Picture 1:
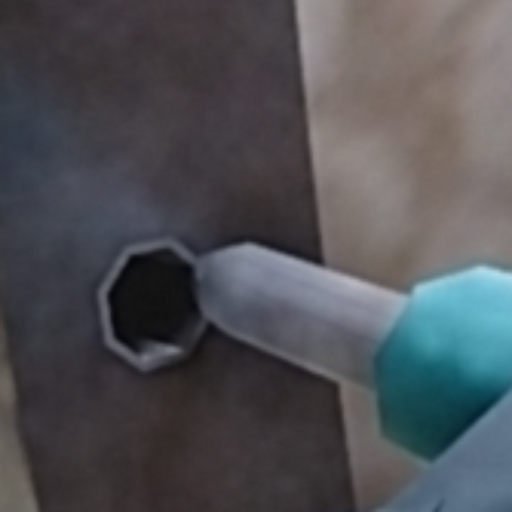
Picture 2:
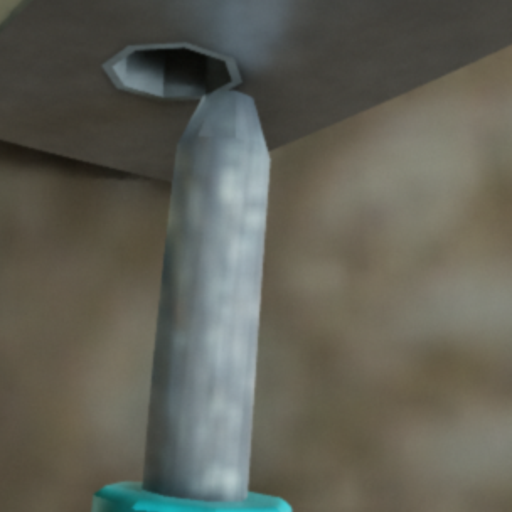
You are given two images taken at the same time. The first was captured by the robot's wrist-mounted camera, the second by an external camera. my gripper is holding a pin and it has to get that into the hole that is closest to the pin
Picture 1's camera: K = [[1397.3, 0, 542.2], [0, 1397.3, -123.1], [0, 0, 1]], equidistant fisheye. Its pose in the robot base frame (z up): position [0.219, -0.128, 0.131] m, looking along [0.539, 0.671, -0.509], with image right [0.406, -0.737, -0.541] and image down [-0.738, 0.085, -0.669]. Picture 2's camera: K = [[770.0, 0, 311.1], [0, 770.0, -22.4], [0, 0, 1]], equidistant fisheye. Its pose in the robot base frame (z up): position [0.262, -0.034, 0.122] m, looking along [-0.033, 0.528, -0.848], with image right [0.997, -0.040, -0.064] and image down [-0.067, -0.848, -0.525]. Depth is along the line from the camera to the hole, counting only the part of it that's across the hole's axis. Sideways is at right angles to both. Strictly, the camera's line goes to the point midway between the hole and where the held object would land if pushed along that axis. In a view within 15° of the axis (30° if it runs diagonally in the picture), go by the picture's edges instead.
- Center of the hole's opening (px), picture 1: (156, 303)
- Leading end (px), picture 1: (208, 276)
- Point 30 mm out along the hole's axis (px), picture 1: (333, 353)
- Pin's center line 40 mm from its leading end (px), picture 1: (448, 367)
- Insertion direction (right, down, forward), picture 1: [-0.74, 0.08, 0.67]
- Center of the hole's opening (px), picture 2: (172, 74)
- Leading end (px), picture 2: (229, 98)
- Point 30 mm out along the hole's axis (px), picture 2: (165, 371)
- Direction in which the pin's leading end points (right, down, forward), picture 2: [0.05, -0.85, 0.53]
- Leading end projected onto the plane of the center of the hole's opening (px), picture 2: (229, 82)
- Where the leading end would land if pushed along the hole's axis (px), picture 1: (199, 274)
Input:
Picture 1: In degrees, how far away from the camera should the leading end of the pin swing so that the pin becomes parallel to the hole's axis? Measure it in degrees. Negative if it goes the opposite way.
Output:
-2
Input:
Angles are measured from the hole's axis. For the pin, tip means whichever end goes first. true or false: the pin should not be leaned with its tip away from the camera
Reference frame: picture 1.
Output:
true
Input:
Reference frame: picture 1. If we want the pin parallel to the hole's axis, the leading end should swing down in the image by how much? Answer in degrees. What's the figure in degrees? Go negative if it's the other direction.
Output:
+5
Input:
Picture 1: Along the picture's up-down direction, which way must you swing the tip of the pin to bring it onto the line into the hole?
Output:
Downward
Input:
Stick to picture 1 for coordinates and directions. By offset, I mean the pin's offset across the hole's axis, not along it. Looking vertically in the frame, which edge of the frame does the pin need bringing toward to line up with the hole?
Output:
The bottom edge
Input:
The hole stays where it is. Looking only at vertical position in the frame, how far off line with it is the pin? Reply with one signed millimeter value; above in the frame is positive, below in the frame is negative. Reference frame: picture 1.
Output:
+4.3 mm
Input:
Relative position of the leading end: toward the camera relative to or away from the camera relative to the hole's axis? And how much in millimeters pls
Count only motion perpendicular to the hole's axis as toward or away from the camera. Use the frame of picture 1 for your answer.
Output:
Away, 4.4 mm
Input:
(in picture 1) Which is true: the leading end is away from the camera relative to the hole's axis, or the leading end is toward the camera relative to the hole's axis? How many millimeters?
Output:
Away, 4.4 mm
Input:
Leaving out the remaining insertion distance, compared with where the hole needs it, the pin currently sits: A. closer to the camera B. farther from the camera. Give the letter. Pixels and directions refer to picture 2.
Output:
B
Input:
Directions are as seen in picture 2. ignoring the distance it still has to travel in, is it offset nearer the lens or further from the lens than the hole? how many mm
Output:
further from the lens, 1.6 mm
